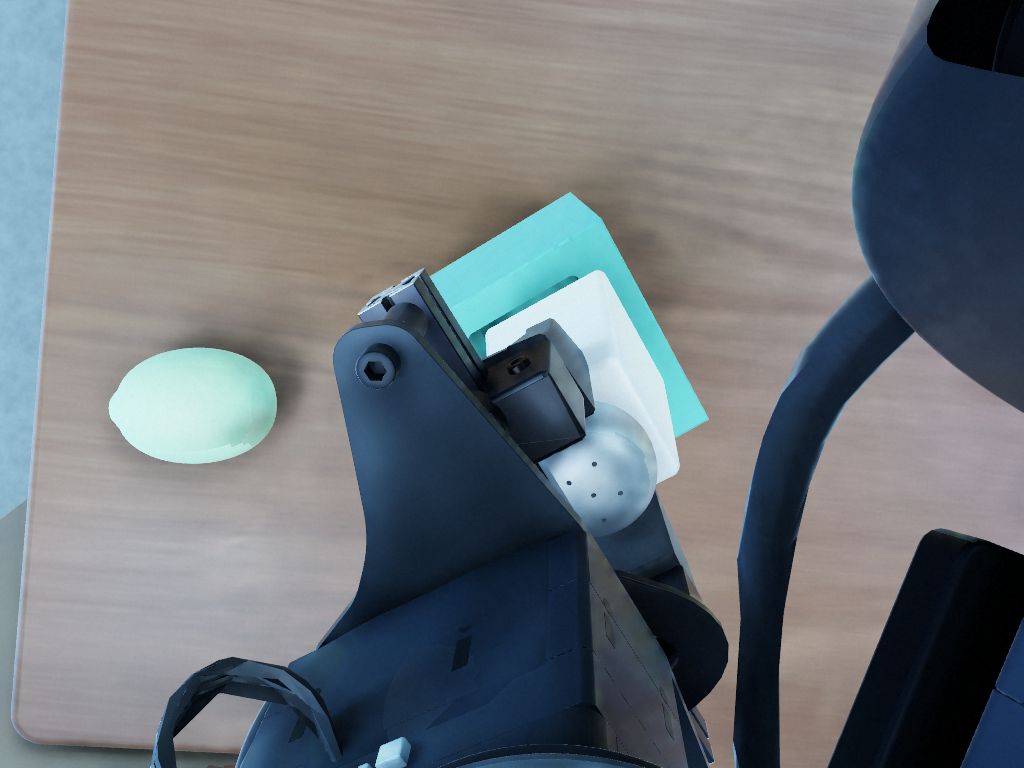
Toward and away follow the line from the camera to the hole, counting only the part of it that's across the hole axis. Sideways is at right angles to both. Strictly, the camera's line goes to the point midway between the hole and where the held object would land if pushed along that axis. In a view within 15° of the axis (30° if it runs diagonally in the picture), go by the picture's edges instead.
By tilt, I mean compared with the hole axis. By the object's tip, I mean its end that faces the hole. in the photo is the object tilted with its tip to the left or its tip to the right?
right

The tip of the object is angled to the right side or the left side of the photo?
It is angled to the right side.

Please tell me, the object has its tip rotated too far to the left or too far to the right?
Too far to the right.

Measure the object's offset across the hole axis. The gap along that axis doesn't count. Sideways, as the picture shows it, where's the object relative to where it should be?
Too far right

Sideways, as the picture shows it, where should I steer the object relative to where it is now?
Further left

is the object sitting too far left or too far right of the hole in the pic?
too far right

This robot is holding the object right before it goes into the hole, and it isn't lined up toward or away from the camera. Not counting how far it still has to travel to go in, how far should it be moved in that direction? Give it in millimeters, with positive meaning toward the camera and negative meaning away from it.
-4.5 mm
